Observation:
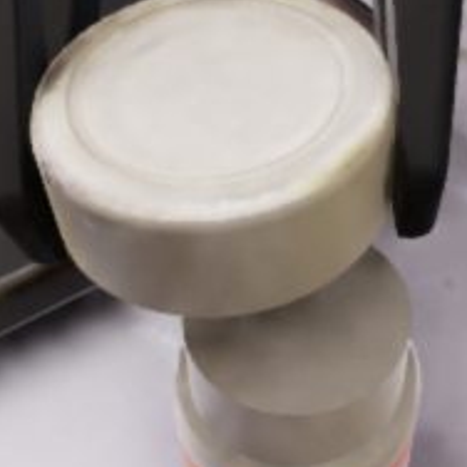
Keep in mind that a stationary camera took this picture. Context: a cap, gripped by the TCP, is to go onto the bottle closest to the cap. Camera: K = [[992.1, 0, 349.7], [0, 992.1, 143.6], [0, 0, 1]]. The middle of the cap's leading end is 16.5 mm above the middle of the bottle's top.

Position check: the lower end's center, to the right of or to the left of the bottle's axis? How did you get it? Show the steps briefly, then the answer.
Lower end at (228, 183), bottle at (297, 311)
Gap along the axis ≈ 16.5 mm
Pushed straight on, it lands at (233, 293)
Its miss has a component of 63.0 px to the left
Scale that way ≈ 9.55 px/mm
Offset = 63.0 / 9.55 = 6.6 mm
Answer: Left
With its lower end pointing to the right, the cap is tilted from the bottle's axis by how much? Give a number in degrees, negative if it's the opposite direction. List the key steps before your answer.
Lower end at (228, 183)
10 mm back along its center line: (217, 102)
If it were straight, that would be at (223, 102)
The difference has a component of 6.5 px to the left
At about 11.5 px/mm, that's 6.5 / 11.5 = 0.6 mm
Its top leans asin(0.6 / 10) = 3° that way, so its lower end points to the right
Answer: 3
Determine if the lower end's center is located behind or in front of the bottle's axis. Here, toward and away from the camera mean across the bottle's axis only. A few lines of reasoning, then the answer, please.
Lower end at (228, 183), bottle at (297, 311)
Gap along the axis ≈ 16.5 mm
Pushed straight on, it lands at (233, 293)
Its miss has a component of 20.1 px away from the viewer
Scale that way ≈ 7.6 px/mm
Offset = 20.1 / 7.6 = 2.6 mm
Answer: Behind
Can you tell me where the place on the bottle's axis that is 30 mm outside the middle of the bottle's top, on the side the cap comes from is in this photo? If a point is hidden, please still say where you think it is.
(301, 90)
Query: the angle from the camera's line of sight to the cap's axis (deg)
46°
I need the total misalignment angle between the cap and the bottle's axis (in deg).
3°
